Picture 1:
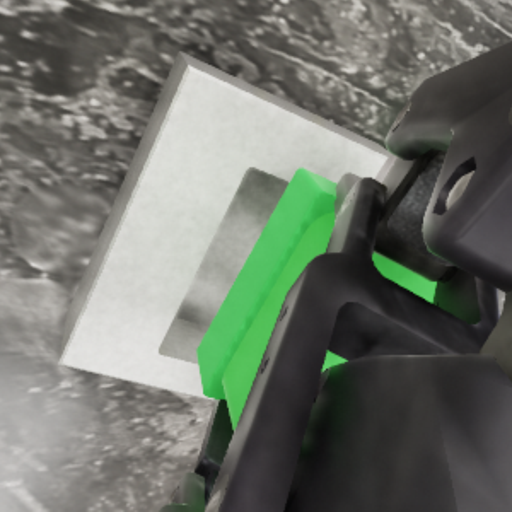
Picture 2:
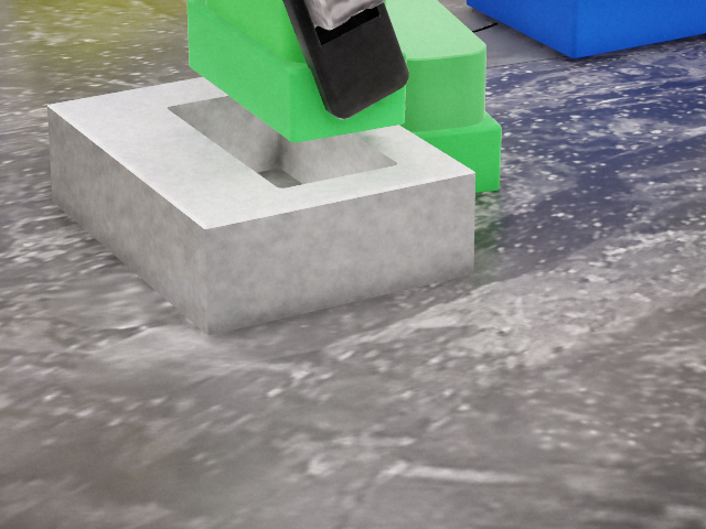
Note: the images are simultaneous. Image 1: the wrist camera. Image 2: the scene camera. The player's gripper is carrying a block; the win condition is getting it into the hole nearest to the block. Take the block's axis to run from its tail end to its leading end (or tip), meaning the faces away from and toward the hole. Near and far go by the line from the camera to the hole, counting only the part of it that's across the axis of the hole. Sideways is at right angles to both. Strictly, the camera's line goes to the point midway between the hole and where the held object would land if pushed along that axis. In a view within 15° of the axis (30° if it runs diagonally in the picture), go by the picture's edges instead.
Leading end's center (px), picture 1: [290, 281]
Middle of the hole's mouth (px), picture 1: [250, 281]
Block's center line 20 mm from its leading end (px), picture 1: [312, 322]
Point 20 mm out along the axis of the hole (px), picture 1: [265, 319]
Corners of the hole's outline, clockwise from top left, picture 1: [248, 165], [348, 206], [252, 378], [156, 353]
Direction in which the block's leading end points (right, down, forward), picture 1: [-0.21, -0.39, 0.90]
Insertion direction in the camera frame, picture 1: [-0.21, -0.38, 0.90]
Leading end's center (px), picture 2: [293, 93]
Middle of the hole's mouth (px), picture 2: [279, 135]
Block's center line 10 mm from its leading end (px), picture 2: [293, 56]
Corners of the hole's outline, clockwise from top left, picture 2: [164, 107], [278, 86], [400, 164], [279, 189]
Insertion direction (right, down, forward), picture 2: [0.00, 0.92, 0.40]
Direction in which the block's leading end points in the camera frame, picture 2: [-0.01, 0.91, 0.40]
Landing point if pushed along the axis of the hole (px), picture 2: [294, 120]
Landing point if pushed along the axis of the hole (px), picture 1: [284, 269]
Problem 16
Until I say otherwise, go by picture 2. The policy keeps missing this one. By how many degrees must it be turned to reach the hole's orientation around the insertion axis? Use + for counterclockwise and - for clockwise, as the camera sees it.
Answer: 2°
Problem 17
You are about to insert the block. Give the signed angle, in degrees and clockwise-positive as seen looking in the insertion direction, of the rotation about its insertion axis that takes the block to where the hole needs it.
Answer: -2°
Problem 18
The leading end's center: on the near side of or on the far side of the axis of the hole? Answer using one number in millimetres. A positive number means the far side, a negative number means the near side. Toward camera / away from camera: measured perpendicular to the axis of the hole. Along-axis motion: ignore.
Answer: +10
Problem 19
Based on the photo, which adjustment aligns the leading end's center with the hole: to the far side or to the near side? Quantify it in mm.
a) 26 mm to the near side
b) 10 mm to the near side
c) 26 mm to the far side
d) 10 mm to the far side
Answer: b
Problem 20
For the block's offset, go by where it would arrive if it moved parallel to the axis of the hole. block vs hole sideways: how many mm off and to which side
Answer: 4 mm, right
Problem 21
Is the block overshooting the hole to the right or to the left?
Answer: right
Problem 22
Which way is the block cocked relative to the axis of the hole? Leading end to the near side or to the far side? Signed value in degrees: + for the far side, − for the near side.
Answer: 0
